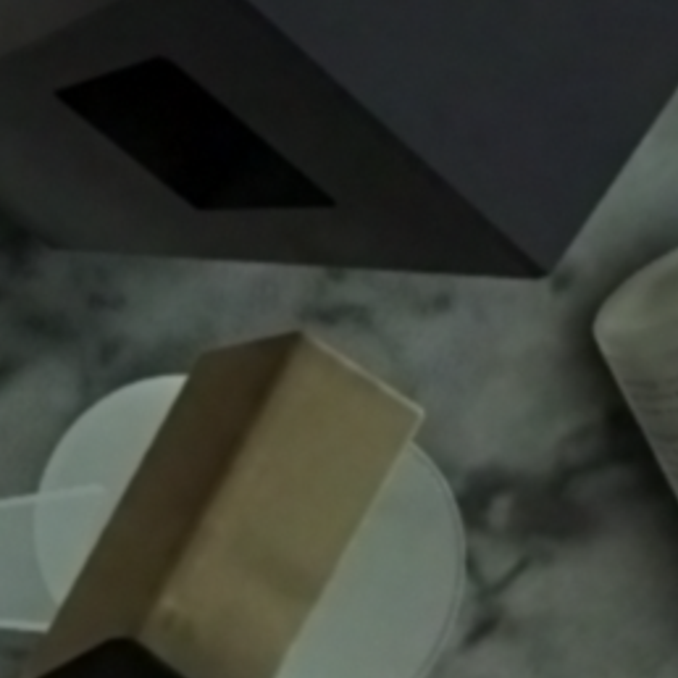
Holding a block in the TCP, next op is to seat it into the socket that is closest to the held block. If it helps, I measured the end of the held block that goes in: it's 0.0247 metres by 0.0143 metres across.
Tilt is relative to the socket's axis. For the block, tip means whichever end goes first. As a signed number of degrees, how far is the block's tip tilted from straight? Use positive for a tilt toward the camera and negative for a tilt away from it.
-5°
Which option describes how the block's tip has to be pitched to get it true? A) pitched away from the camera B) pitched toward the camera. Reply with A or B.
B
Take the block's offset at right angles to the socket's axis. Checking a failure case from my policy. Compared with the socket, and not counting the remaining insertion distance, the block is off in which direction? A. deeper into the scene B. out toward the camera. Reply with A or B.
A
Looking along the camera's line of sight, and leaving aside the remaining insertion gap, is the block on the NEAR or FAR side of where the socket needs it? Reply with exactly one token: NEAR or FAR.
FAR
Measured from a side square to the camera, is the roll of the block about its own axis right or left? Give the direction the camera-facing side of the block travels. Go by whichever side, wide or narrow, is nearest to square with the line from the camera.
Right
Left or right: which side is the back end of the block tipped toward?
Right
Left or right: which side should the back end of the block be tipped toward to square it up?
Left
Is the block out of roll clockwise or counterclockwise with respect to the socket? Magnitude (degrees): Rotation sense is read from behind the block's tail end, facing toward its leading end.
8 degrees counterclockwise
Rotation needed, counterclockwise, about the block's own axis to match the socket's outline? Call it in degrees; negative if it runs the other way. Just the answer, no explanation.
-8
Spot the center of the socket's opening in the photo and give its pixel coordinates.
(183, 144)
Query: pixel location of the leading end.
(307, 376)
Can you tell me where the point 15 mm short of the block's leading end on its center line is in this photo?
(228, 516)
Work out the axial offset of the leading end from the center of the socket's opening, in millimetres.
7.2
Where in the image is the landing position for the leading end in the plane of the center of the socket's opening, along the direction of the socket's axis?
(351, 310)
